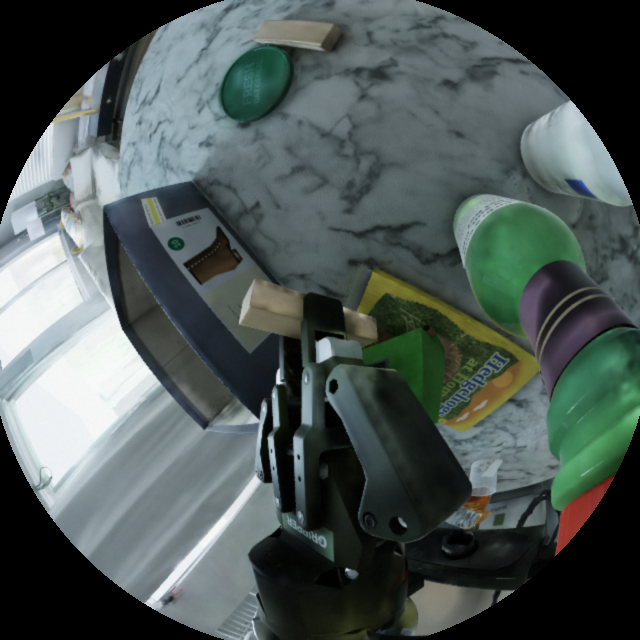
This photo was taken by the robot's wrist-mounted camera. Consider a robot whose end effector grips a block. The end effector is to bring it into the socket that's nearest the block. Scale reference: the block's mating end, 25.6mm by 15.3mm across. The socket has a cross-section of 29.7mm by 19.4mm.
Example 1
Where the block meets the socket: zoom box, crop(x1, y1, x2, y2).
crop(190, 160, 520, 490)
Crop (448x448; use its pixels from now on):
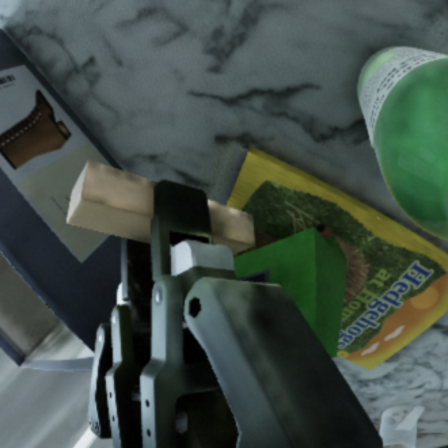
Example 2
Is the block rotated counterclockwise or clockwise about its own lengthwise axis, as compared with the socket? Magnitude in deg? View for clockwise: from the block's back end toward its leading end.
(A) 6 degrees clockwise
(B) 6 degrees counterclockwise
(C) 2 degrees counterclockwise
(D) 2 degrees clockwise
A
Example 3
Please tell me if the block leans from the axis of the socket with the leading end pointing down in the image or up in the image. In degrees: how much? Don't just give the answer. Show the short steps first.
Leading end at (236, 238)
50 mm back along its center line: (136, 212)
If it were straight, that would be at (156, 169)
The difference has a component of 46.3 px down in the image
At about 2.55 px/mm, that's 46.3 / 2.55 = 18.2 mm
Its back end leans asin(18.2 / 50) = 21° that way, so its leading end points up in the image
Final answer: 21 degrees up
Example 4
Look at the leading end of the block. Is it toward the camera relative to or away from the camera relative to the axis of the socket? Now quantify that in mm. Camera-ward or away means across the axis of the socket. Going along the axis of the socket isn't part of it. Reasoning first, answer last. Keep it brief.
Leading end at (236, 238), socket at (242, 293)
Gap along the axis ≈ 34.6 mm
Pushed straight in, it lands at (276, 273)
Its miss has a component of 14.2 px toward the camera
Scale that way ≈ 1.24 px/mm
Offset = 14.2 / 1.24 = 11.5 mm
Final answer: 11.5 mm toward
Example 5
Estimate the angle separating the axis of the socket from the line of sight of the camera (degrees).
49
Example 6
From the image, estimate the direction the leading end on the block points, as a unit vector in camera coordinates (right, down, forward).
[0.87, 0.23, 0.44]
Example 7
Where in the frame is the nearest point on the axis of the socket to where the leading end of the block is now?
(200, 262)
